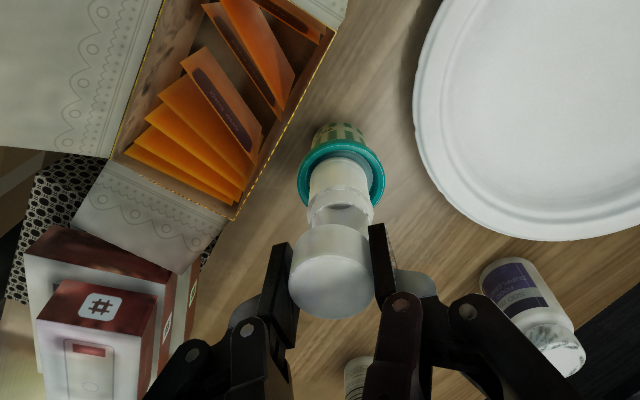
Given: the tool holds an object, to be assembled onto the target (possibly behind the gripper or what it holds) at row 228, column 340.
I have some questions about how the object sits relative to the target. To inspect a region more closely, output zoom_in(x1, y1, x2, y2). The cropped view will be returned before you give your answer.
zoom_in(240, 150, 410, 320)
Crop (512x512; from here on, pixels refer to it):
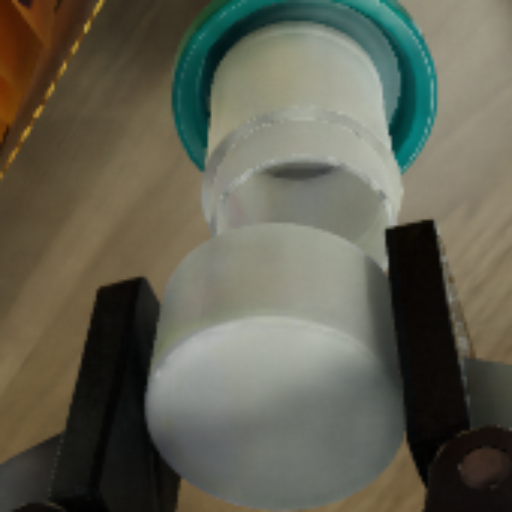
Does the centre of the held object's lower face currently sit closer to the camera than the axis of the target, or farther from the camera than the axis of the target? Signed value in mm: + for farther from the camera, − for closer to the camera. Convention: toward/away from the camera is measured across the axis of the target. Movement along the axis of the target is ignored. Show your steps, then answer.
Leading end at [280, 320], target at [302, 237]
Gap along the axis ≈ 27.6 mm
Pushed straight on, it lands at [280, 209]
Its miss has a component of 28.4 px closer to the camera
Scale that way ≈ 5.34 px/mm
Offset = 28.4 / 5.34 = 5.3 mm
Answer: -5.3
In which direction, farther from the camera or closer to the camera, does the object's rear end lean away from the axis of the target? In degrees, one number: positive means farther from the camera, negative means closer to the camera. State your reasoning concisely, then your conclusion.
If it were straight, the object would be seen about 38° from end-on
It's seen about 40° from end-on
Its rear end leans 40 - 38 = 2° farther from the camera, so its leading end points closer to the camera
Answer: 2
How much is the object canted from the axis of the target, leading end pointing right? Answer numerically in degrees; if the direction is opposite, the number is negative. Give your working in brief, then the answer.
Leading end at [280, 320]
20 mm back along its center line: [274, 426]
If it were straight, that would be at [281, 423]
The difference has a component of 7.1 px left
At about 8.22 px/mm, that's 7.1 / 8.22 = 0.9 mm
Its rear end leans asin(0.9 / 20) = 3° that way, so its leading end points right
Answer: 3
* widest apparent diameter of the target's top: 188 px
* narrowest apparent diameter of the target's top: 156 px
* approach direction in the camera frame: [0.02, -0.50, 0.86]
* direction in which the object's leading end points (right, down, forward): [0.07, -0.53, 0.85]
